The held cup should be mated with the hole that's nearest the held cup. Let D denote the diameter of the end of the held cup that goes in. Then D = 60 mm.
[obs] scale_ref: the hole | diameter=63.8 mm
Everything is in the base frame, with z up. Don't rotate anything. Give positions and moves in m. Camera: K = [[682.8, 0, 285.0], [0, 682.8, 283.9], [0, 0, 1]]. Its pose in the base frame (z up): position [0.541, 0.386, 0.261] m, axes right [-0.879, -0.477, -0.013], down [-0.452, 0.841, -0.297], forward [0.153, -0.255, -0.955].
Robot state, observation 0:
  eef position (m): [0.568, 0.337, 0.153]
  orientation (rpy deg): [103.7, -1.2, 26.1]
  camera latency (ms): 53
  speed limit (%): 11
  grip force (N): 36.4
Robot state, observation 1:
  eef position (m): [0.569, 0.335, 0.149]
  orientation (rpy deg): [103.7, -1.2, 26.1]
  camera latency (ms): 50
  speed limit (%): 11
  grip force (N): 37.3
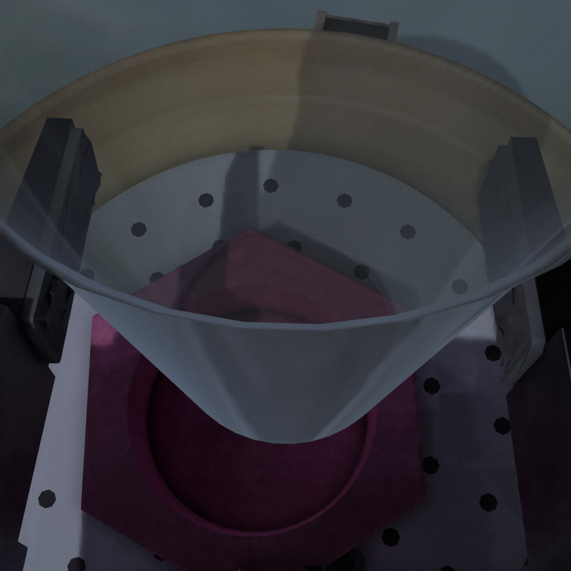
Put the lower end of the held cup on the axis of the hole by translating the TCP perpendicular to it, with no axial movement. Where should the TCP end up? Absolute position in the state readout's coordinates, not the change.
[0.569, 0.354, 0.149]

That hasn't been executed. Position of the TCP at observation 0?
[0.568, 0.337, 0.153]
